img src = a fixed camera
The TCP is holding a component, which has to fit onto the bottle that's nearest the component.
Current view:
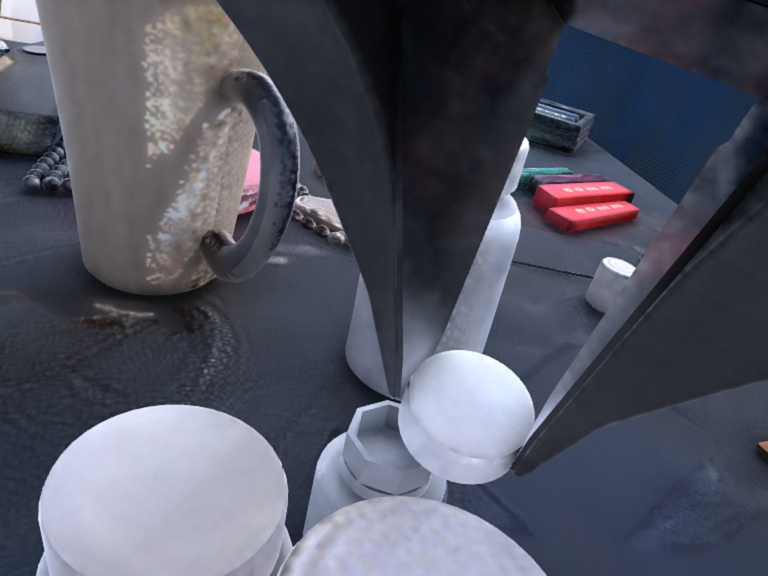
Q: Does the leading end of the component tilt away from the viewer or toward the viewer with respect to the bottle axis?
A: away
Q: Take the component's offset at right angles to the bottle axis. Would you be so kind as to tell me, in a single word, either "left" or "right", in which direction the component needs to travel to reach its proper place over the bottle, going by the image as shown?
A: left
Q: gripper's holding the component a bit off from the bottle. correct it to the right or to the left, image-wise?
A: to the left
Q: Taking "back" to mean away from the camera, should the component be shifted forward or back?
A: back
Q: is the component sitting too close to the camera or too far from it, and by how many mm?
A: too close to the camera, 1.0 mm
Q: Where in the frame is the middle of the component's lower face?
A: (458, 428)
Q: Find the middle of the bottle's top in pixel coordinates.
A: (394, 433)
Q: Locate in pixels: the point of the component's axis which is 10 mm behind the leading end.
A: (470, 402)
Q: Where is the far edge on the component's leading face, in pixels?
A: (471, 382)
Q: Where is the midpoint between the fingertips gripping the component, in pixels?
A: (464, 429)
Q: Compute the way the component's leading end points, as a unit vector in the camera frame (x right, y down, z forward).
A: [-0.17, 0.70, 0.69]
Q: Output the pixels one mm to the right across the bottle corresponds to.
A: 4.4
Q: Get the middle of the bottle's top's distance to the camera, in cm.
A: 14.2 cm
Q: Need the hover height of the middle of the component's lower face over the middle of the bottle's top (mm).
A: 8.2
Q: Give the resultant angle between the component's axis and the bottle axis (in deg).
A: 13
